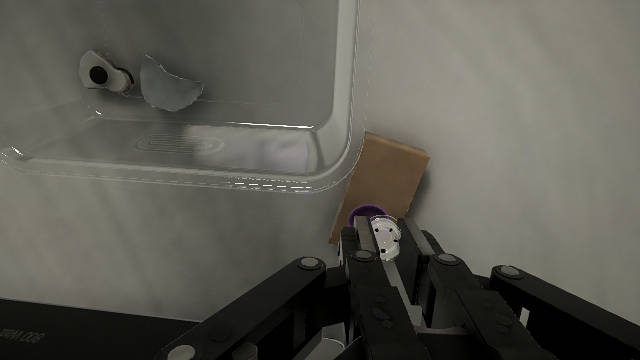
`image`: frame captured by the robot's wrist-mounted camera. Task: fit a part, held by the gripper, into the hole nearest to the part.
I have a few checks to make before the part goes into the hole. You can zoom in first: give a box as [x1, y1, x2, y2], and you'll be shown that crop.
[320, 140, 450, 270]
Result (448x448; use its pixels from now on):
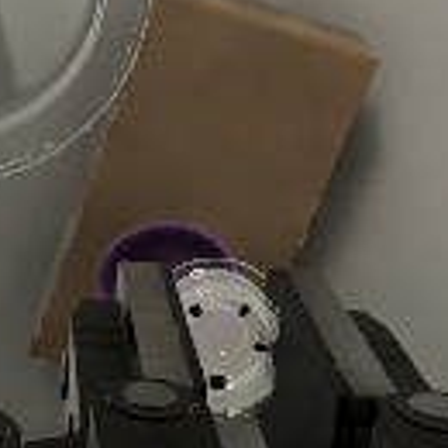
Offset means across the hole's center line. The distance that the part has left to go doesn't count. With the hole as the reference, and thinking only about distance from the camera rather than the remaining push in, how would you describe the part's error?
Closer to the camera than the target
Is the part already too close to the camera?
Yes
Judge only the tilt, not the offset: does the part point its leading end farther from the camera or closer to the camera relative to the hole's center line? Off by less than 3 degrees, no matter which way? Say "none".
Farther
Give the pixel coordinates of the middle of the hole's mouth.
[166, 288]
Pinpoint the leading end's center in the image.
[213, 322]
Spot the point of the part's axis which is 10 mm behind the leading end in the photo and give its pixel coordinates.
[220, 348]
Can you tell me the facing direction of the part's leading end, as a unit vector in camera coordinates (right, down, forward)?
[0.09, -0.19, 0.98]
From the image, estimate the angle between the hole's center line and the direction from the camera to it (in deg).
25
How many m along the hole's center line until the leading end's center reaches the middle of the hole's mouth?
0.0245 m
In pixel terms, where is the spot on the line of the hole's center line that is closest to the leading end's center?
[173, 362]
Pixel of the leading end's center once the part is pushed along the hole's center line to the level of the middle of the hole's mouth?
[202, 253]
